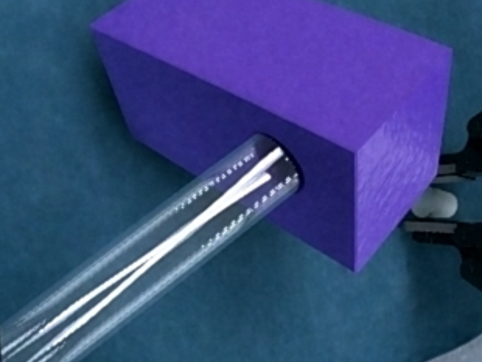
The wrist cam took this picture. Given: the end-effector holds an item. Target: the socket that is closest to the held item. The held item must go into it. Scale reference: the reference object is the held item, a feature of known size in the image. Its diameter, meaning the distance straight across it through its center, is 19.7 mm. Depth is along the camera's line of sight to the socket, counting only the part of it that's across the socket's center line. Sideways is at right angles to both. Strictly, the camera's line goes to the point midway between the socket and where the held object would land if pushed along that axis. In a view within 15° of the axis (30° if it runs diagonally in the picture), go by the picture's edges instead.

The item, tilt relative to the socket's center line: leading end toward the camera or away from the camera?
Toward

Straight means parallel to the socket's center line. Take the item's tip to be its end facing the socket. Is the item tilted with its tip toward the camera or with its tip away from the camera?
It's tilted 5° with its tip toward the camera.

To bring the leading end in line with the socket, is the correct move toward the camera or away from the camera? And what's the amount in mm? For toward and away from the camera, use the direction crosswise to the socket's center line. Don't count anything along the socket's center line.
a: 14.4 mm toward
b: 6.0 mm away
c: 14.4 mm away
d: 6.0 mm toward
c

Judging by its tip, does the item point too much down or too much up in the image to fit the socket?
down

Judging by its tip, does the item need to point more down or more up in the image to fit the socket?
up
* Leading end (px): (275, 162)
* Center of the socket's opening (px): (273, 162)
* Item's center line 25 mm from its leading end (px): (208, 214)
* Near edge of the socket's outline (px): (287, 149)
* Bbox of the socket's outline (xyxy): [243, 130, 304, 193]
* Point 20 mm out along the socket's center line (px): (230, 203)
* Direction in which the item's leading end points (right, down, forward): [0.74, -0.57, 0.35]
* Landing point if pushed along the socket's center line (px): (291, 148)
